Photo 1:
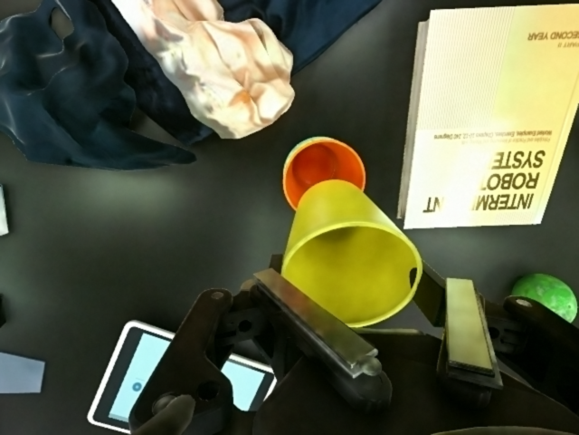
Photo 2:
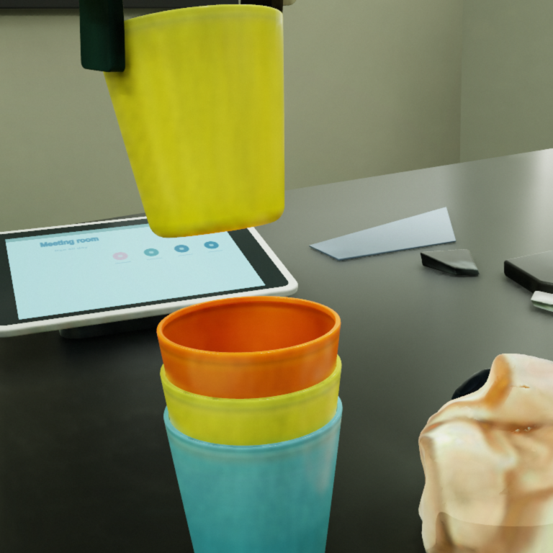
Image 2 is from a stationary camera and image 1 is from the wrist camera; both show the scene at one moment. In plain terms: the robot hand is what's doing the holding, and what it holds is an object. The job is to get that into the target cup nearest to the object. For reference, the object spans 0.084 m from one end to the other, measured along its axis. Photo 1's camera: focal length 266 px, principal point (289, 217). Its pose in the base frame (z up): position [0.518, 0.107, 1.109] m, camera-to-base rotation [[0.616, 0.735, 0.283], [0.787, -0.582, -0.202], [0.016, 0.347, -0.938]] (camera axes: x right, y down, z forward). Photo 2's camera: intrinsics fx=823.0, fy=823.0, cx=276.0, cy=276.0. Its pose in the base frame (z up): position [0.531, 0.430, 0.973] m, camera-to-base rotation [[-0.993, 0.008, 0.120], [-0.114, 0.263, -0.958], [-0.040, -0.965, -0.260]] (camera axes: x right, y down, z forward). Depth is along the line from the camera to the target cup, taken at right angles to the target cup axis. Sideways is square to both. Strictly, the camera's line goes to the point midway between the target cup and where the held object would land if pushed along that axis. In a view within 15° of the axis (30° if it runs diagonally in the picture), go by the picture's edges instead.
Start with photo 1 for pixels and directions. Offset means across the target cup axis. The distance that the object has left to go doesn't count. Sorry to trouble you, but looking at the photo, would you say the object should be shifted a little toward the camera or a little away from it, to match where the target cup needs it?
toward
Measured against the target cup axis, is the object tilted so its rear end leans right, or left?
left
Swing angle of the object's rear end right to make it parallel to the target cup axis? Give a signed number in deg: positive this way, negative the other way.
+7
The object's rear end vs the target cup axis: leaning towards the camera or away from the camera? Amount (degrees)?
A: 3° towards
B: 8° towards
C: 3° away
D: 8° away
D
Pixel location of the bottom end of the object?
(331, 209)
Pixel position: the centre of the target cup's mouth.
(324, 182)
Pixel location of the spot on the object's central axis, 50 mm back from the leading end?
(340, 246)
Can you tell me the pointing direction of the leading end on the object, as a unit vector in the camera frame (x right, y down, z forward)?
[0.02, -0.50, 0.86]
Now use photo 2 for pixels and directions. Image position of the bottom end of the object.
(219, 229)
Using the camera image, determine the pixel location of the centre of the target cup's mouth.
(248, 321)
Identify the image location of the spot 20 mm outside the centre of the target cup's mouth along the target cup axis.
(246, 276)
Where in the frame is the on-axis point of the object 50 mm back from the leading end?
(201, 110)
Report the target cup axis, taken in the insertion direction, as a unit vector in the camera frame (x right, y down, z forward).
[0.04, 0.96, 0.26]
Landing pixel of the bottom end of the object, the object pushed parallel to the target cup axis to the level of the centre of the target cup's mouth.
(224, 316)
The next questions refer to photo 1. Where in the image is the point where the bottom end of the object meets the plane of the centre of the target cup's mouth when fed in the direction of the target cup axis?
(324, 196)
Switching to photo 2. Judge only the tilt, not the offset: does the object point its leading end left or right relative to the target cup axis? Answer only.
right
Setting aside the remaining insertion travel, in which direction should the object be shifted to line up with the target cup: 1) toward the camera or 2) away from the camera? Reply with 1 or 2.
1
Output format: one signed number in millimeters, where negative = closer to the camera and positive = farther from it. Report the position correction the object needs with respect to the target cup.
-9.8
